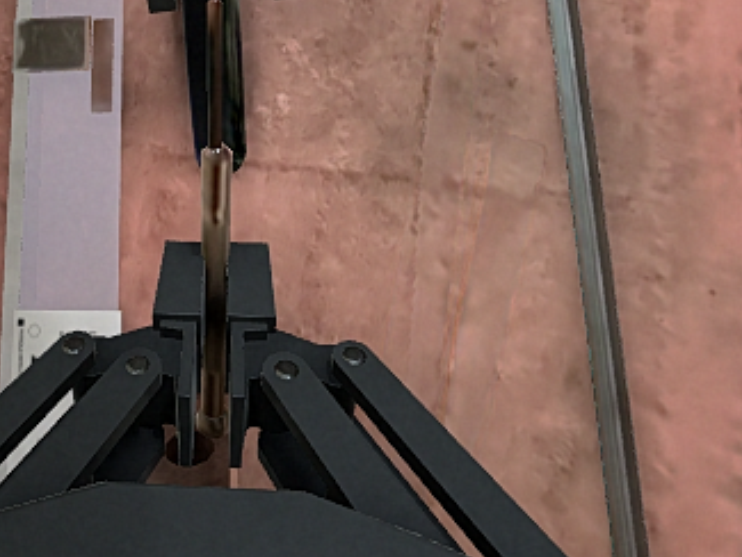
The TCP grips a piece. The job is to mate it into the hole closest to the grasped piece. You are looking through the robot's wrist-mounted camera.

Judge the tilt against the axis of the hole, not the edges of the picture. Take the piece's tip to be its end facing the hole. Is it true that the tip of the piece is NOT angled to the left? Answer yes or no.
no

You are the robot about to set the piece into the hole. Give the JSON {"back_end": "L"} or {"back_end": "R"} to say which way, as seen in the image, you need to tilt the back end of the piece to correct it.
{"back_end": "L"}

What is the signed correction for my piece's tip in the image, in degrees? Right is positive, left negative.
2°

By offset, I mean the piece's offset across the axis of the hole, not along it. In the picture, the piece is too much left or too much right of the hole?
Too much right

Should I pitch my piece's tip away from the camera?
No.

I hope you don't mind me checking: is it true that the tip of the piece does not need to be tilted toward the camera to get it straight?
No
